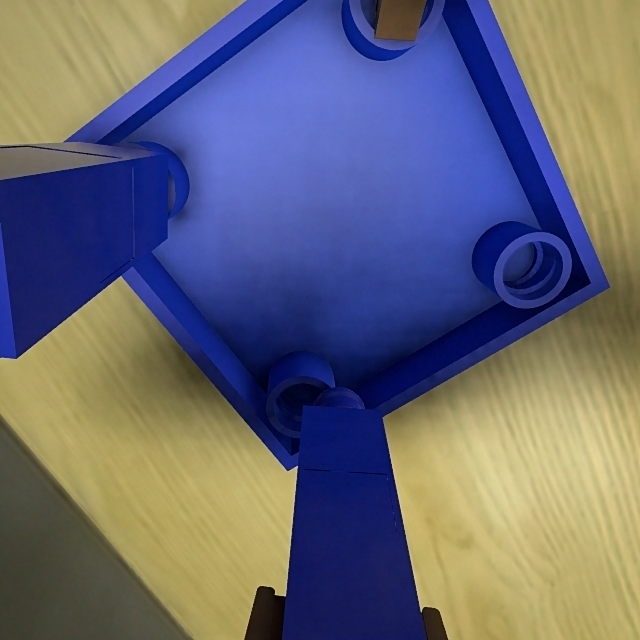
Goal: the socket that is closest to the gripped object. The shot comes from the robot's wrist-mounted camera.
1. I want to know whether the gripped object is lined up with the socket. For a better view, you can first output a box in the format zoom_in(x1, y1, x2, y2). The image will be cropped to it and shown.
zoom_in(200, 310, 460, 570)
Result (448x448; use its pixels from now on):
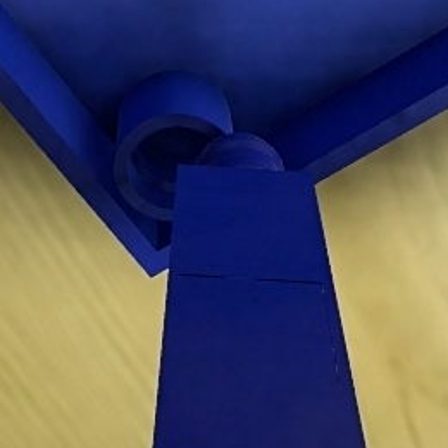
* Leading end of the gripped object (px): [238, 166]
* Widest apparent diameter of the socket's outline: 97 px
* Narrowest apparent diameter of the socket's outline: 83 px
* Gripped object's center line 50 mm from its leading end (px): [243, 301]
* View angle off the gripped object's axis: 31 deg
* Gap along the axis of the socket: 0.8 mm
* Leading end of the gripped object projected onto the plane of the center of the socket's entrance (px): [237, 164]

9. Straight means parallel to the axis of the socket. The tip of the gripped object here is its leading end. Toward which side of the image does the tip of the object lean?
Right

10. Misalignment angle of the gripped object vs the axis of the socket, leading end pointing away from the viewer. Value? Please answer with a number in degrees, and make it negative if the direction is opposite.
+1
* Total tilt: 4 deg
